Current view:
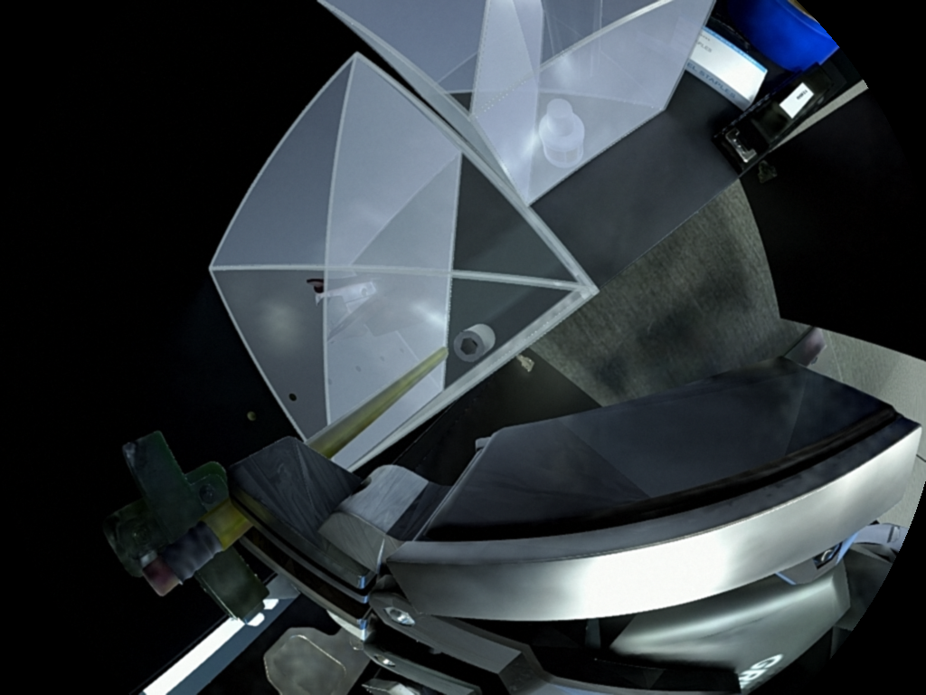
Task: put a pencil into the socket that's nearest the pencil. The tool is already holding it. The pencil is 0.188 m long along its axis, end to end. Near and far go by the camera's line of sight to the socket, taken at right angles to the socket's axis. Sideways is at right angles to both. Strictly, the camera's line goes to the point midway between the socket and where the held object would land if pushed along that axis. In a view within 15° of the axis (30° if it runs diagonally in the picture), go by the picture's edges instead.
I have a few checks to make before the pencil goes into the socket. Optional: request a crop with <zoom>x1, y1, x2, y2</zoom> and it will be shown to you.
<zoom>410, 290, 510, 390</zoom>
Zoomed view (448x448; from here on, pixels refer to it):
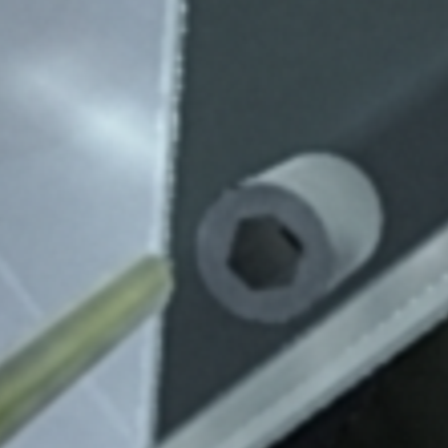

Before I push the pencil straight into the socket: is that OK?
No. Swing the pencil's rear end 3 degrees toward the top of the picture and 3 degrees to the far side, pivoting on its leading end. Shift the pencil 5.9 mm toward the bottom of the picture. Then guide it straight in.

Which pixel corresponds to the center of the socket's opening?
(262, 253)

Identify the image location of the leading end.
(170, 261)

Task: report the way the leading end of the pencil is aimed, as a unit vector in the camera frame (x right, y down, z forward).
[0.25, -0.22, 0.94]

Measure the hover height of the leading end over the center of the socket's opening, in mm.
33.0 mm

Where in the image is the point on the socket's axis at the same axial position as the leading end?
(191, 298)

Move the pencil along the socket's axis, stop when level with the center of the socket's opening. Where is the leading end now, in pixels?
(244, 221)

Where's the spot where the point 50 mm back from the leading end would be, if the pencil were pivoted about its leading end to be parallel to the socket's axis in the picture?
(7, 352)

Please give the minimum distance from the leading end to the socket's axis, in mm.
5.9 mm
